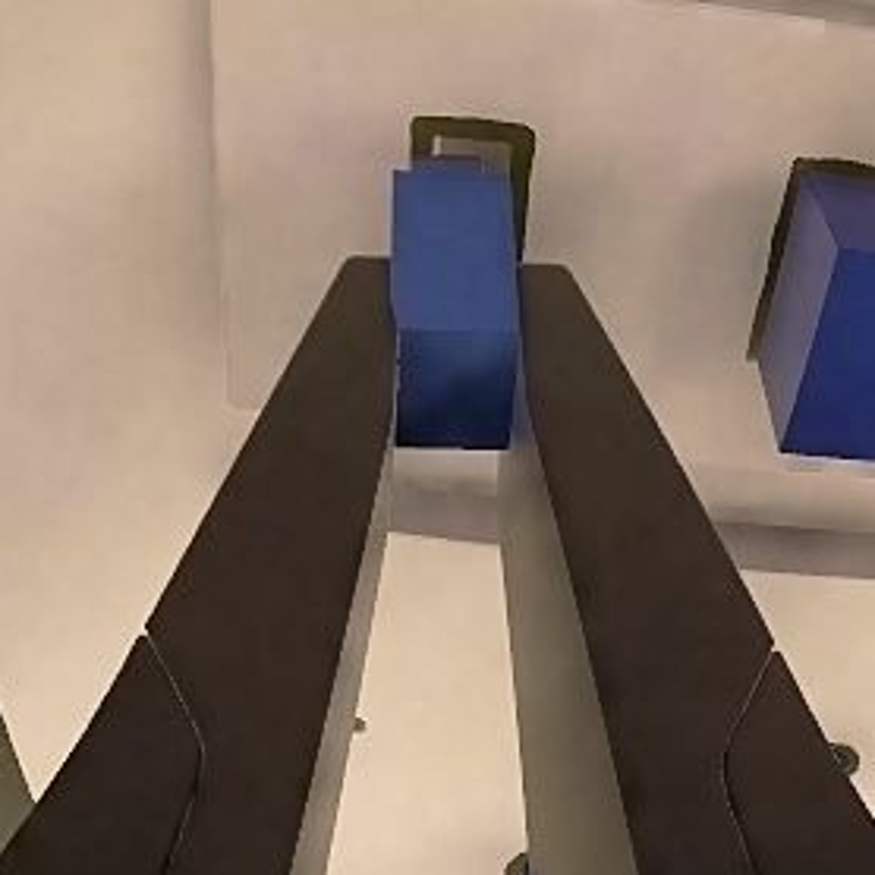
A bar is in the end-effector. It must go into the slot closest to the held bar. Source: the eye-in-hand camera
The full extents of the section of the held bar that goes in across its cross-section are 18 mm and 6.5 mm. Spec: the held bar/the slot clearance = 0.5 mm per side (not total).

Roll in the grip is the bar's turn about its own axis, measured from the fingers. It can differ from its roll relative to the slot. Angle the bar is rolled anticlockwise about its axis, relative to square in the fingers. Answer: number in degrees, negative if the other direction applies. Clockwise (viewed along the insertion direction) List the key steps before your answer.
Across its leading end, its midline runs from (409, 247) to (477, 248)
Square in the fingers, that would run from (409, 246) to (477, 248)
So it's rolled about 2° anticlockwise
Answer: +2
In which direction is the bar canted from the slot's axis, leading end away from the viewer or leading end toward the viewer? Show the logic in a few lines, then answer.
If it were straight, the bar would be seen about 29° from end-on
It's seen about 22° from end-on
Its tail end leans 29 - 22 = 7° toward the viewer, so its leading end points away from the viewer
Answer: Away
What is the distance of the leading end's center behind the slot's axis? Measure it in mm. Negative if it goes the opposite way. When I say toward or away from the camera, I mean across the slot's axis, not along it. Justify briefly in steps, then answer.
Leading end at (443, 247), slot at (465, 232)
Gap along the axis ≈ 4.3 mm
Pushed straight in, it lands at (448, 226)
Its miss has a component of 2.2 px toward the viewer
Scale that way ≈ 9.24 px/mm
Offset = 2.2 / 9.24 = 0.2 mm
Answer: -0.2
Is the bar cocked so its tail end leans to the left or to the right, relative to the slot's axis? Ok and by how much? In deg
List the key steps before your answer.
Leading end at (443, 247)
20 mm back along its center line: (451, 348)
If it were straight, that would be at (416, 370)
The difference has a component of 29.4 px to the right
At about 13.17 px/mm, that's 29.4 / 13.17 = 2.2 mm
Its tail end leans asin(2.2 / 20) = 6° that way, so its leading end points to the left
Answer: 6° right
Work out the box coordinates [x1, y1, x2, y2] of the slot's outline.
[421, 135, 513, 321]
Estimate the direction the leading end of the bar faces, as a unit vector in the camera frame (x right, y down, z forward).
[0.05, -0.42, 0.90]
